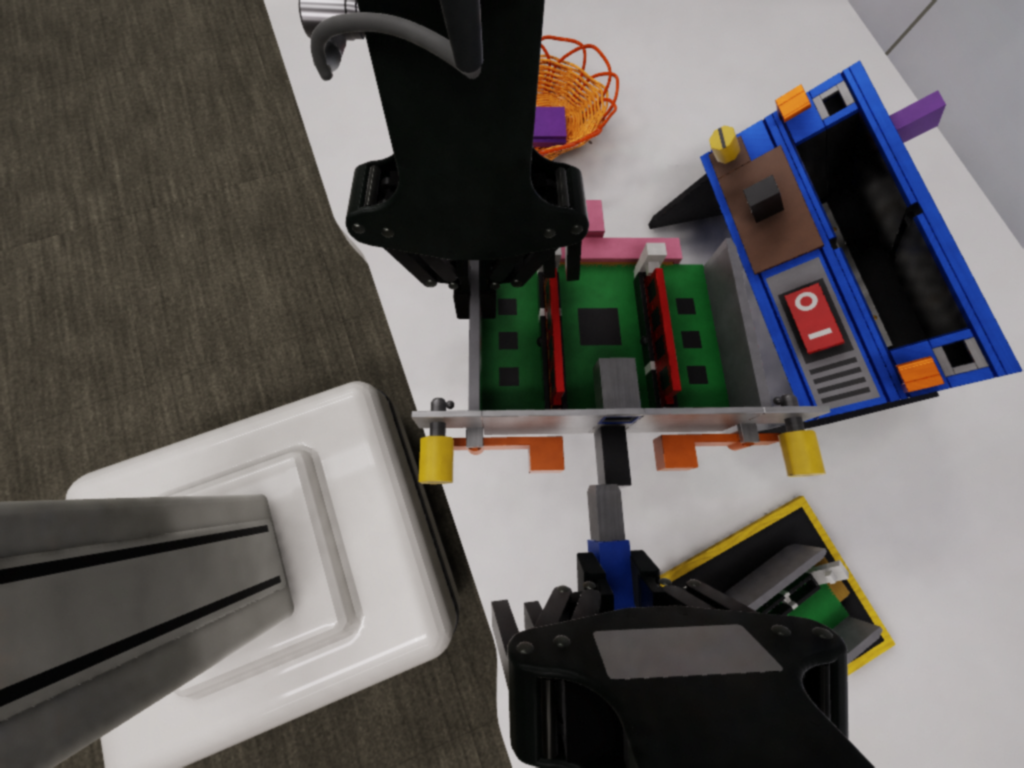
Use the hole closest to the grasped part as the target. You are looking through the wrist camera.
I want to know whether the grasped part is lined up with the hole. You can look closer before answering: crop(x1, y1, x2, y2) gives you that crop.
crop(400, 390, 670, 660)
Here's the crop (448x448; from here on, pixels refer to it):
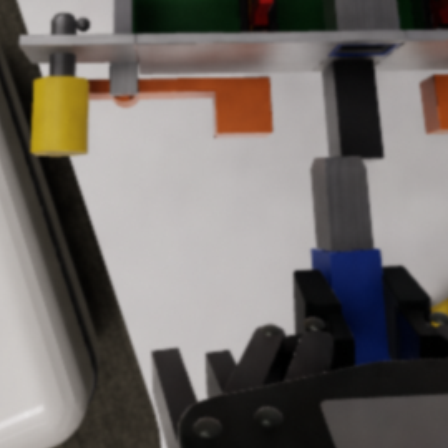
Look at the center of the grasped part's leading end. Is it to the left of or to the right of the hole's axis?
Left
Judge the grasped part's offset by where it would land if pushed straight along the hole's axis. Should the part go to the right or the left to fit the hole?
It should go to the right.
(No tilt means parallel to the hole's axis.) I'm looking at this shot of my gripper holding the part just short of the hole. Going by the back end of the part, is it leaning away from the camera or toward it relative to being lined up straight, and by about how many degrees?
Away from the camera, 5°
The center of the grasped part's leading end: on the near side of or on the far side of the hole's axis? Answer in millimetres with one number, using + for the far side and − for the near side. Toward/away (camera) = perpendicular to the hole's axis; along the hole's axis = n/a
+0.1
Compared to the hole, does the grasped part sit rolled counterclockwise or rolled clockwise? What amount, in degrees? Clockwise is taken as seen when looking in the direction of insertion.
Clockwise, 11°
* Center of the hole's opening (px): (363, 50)
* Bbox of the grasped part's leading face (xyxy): [311, 155, 363, 157]
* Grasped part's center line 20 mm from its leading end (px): (343, 236)
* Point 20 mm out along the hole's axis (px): (371, 123)
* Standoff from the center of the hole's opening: 28.2 mm
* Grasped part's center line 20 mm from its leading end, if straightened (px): (343, 236)
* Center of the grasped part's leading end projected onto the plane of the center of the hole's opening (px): (328, 52)
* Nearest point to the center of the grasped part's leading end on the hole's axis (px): (374, 155)
